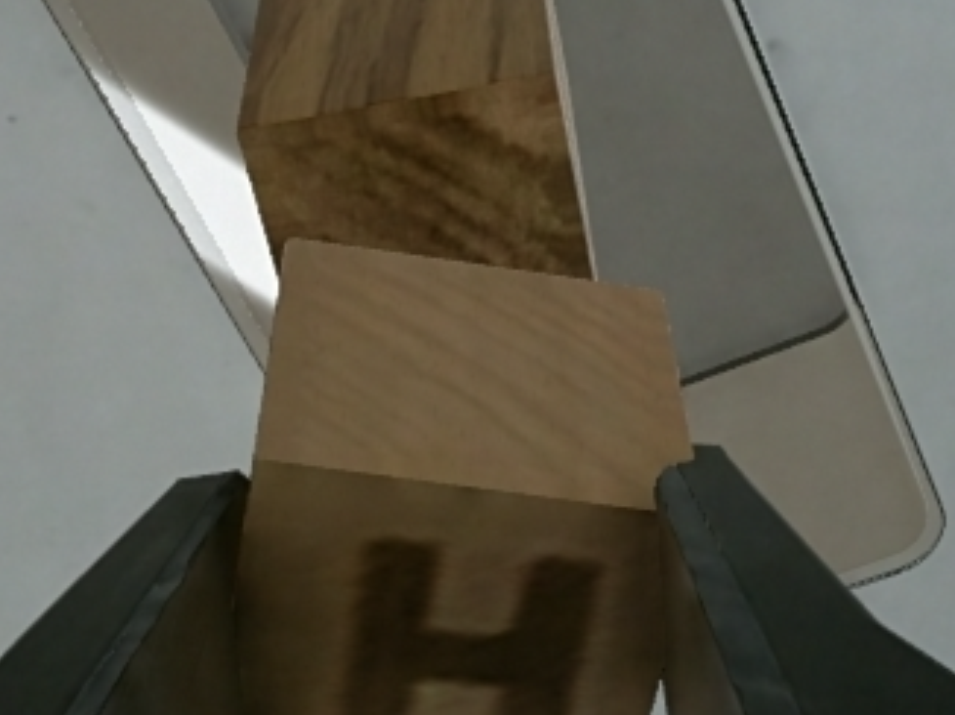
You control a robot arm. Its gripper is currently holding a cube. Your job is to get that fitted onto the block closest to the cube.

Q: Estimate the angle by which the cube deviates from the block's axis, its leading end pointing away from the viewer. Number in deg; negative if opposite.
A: 1
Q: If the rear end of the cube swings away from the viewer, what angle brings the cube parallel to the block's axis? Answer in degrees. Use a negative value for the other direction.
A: 1
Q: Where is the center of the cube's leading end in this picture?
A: (446,419)
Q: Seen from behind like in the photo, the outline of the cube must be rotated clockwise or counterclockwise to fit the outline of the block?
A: counterclockwise
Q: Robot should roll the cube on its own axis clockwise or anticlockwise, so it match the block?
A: anticlockwise
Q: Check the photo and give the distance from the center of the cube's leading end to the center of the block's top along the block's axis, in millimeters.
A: 27.9
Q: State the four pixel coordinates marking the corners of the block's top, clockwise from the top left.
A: (231,128), (556,69), (608,344), (307,396)
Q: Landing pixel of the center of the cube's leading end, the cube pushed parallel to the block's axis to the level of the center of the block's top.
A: (443,244)
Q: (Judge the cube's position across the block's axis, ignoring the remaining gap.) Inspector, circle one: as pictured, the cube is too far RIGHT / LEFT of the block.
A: Right
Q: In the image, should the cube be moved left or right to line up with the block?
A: Left
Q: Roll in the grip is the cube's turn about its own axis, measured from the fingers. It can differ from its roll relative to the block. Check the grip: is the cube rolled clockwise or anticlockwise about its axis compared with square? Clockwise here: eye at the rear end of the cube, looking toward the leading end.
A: clockwise
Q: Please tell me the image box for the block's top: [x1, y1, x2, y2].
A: [231, 69, 608, 396]
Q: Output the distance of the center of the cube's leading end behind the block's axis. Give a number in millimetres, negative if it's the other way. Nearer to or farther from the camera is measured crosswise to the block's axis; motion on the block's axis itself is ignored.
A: 0.5
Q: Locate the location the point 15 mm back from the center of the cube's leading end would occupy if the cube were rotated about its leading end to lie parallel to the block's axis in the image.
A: (448,537)
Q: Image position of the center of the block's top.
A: (426,240)
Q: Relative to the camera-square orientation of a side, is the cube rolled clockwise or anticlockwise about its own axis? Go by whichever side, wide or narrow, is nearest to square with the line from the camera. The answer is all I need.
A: clockwise
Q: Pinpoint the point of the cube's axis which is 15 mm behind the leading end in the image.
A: (446,533)
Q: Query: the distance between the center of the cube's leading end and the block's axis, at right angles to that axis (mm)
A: 1.6
